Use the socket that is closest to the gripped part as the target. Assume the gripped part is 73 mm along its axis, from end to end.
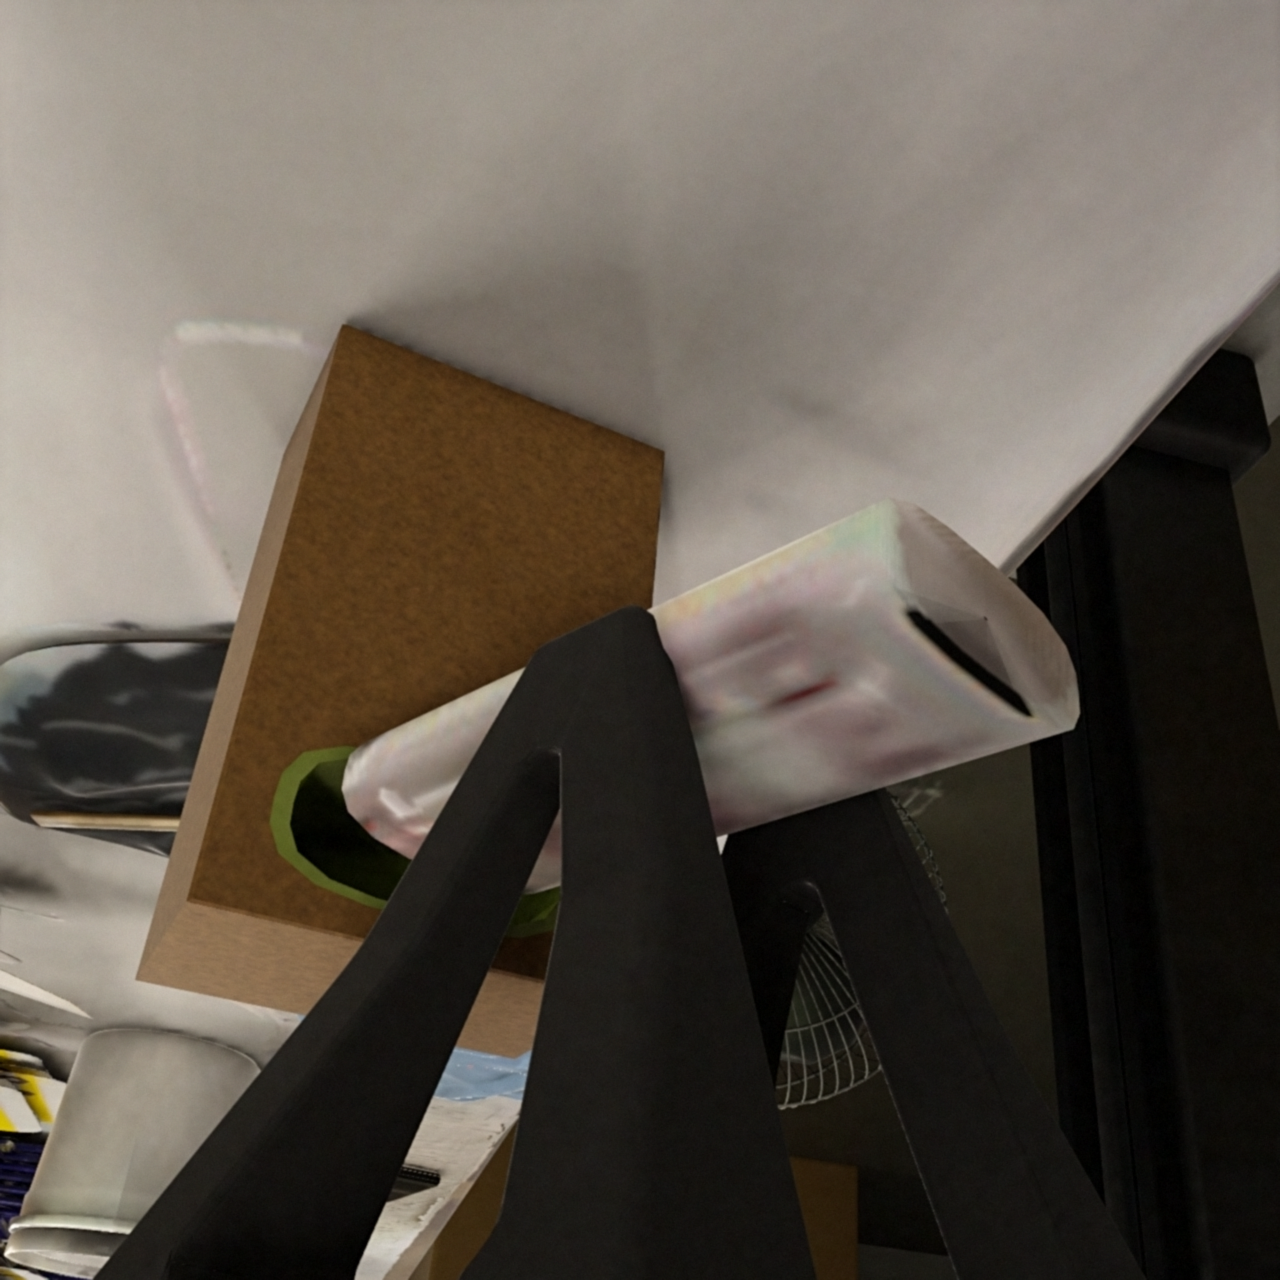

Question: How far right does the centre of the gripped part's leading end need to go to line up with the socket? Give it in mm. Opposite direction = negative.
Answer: 0.4
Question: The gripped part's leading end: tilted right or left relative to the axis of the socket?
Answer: Left
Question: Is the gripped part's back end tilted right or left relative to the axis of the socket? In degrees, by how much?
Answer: 18 degrees right
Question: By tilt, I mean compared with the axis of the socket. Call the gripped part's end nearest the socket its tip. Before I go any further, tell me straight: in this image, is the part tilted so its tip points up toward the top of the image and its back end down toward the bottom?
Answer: Yes
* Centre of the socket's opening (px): (433, 841)
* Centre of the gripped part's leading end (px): (451, 820)
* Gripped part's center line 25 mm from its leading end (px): (596, 765)
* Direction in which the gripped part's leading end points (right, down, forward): [-0.71, 0.32, 0.63]
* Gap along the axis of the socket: 7.3 mm
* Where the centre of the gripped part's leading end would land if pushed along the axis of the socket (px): (430, 841)
